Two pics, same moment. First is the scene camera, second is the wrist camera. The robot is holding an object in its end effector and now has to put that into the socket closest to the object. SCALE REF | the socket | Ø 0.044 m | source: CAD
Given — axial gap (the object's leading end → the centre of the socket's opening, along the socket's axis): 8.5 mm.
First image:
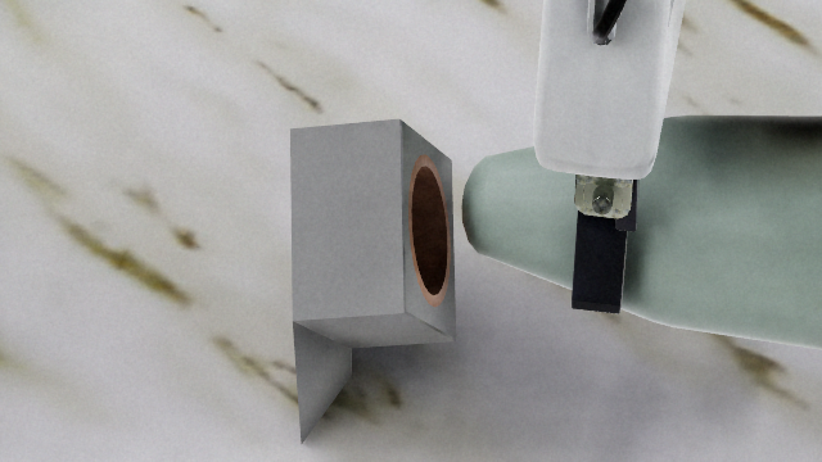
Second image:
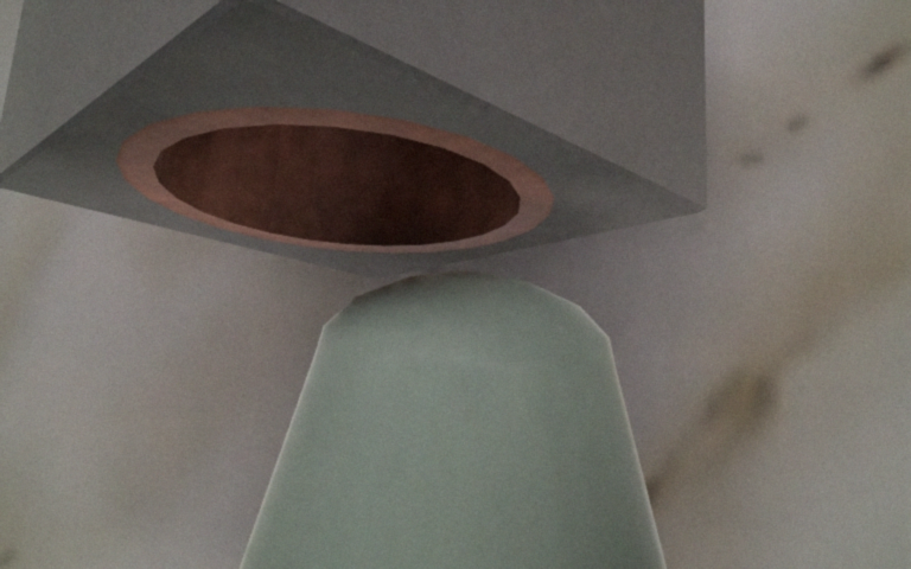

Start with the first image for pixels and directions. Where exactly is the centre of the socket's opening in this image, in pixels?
x=429, y=230
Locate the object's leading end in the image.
x=462, y=203
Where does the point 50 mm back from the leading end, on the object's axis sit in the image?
x=607, y=214
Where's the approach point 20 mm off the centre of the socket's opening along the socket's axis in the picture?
x=486, y=226
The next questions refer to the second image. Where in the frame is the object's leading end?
x=471, y=271
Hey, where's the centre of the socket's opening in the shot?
x=342, y=198
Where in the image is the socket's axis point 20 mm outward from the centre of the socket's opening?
x=327, y=358
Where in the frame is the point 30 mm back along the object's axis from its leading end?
x=457, y=520
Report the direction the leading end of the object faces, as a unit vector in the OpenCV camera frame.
[0.06, -1.00, 0.04]
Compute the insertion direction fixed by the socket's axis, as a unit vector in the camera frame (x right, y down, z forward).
[0.05, -0.97, 0.22]
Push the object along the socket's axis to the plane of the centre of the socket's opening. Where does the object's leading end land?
x=474, y=205
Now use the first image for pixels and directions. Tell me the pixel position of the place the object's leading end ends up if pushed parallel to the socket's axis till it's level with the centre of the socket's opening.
x=438, y=205
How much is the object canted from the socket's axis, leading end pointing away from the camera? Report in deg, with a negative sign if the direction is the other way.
-5
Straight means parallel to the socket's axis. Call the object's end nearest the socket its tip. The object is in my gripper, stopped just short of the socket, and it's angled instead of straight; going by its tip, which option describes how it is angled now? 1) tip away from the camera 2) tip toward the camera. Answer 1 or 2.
2
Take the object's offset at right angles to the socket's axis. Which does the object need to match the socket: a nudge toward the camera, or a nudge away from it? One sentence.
It needs a nudge toward the camera.
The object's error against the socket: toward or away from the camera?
Away
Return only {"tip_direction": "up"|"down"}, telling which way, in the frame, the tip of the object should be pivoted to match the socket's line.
{"tip_direction": "down"}
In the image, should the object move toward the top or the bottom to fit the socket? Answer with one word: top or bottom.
bottom
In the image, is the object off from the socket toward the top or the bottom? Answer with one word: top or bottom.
top
